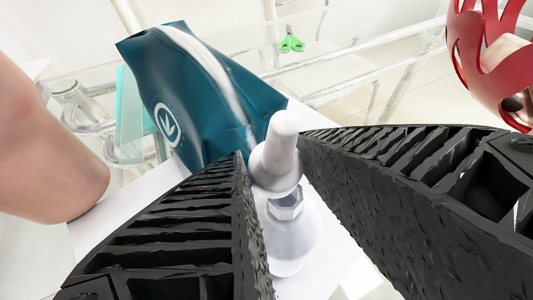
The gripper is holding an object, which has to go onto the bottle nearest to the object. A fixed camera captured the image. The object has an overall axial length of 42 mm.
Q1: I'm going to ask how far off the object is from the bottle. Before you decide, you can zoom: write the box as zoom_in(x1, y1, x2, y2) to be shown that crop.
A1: zoom_in(150, 50, 370, 270)
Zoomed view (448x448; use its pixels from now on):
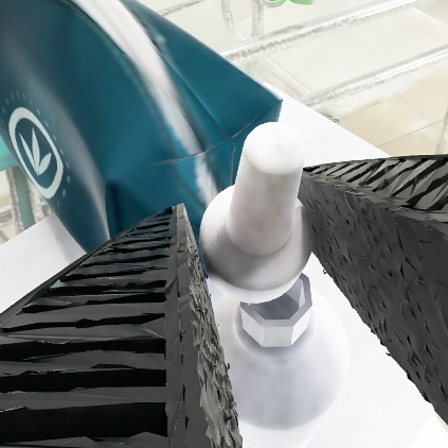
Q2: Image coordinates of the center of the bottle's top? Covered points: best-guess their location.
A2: [275, 292]
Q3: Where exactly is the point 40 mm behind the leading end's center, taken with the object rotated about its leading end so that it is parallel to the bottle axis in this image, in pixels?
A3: [244, 76]
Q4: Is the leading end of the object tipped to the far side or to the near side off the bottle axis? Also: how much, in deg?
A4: Far side, 16°
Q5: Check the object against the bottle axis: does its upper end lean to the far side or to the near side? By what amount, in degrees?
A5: Near side, 16°
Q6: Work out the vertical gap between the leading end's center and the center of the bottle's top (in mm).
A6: 5 mm
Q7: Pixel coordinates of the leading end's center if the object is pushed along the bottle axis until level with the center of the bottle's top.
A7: [253, 266]
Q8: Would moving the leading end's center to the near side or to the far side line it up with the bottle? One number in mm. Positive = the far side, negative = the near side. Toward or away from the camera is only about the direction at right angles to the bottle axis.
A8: -6
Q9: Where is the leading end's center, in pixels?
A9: [252, 253]
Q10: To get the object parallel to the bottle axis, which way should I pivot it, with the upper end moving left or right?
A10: Left
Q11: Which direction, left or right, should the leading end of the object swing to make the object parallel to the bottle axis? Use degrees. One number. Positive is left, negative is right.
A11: -5
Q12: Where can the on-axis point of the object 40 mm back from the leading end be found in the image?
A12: [273, 155]
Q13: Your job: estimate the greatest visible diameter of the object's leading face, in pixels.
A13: 101 px
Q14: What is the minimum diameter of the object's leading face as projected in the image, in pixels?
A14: 97 px
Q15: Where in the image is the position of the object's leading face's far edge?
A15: [253, 205]
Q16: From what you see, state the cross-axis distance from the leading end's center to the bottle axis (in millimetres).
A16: 7 mm
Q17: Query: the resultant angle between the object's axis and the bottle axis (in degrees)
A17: 17°
